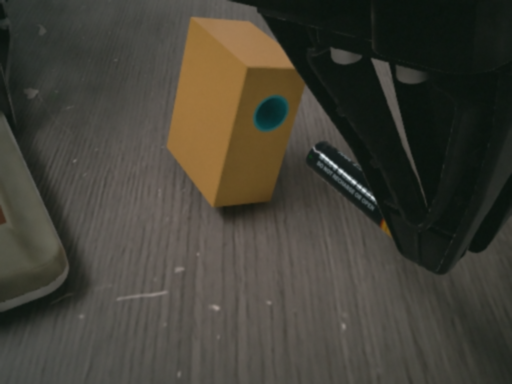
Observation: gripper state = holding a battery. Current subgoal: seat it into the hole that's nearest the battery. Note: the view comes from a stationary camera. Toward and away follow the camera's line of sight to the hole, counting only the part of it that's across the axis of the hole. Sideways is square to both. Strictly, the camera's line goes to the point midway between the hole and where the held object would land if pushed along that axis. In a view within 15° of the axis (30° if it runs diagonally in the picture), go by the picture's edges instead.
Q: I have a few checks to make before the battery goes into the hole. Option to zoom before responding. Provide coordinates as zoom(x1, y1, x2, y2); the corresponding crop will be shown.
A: zoom(220, 80, 400, 260)
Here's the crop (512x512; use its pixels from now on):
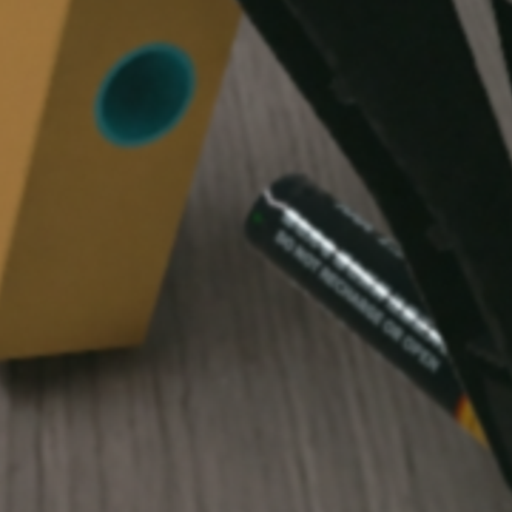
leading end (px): [274, 207]
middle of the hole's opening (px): [145, 96]
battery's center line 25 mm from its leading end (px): [434, 338]
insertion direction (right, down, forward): [-0.48, -0.55, 0.68]
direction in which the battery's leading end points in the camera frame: [-0.62, -0.58, 0.52]
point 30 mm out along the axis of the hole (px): [279, 221]
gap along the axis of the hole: 27.5 mm
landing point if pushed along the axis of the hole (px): [151, 93]

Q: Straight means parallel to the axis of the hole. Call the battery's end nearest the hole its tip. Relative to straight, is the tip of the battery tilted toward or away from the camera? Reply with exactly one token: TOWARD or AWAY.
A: TOWARD

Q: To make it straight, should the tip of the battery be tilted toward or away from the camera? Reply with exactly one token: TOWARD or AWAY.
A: AWAY
